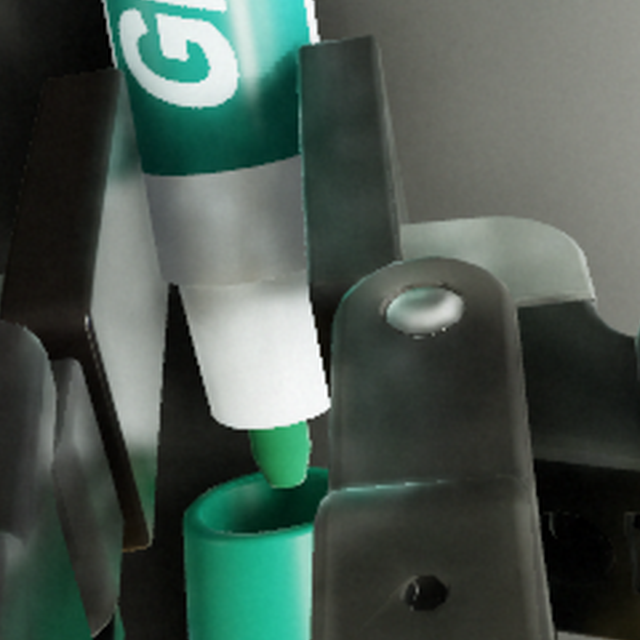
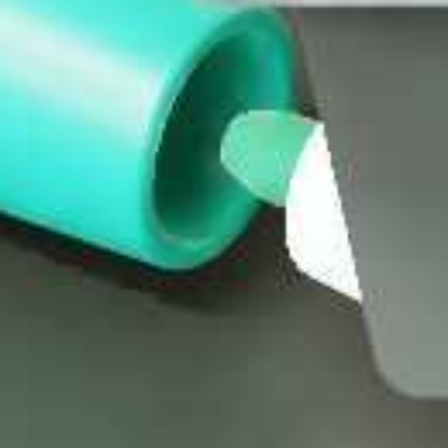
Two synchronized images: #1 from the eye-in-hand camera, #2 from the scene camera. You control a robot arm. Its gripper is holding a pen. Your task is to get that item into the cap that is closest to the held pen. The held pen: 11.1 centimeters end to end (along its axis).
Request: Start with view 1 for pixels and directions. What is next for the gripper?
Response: Shift the pen 2 mm left and 2 mm to the far side. Then push it straight in.

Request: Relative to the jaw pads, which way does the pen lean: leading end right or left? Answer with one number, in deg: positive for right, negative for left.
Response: 0
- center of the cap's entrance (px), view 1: (271, 502)
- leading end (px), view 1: (287, 483)
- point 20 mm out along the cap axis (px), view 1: (235, 290)
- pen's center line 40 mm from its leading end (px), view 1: (214, 44)
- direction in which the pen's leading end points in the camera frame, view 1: [0.16, 0.97, 0.16]
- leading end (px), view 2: (234, 139)
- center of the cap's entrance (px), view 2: (220, 137)
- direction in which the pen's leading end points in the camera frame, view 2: [-0.84, -0.33, 0.43]
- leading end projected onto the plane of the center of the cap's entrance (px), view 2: (202, 126)
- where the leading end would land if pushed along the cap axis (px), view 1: (290, 506)
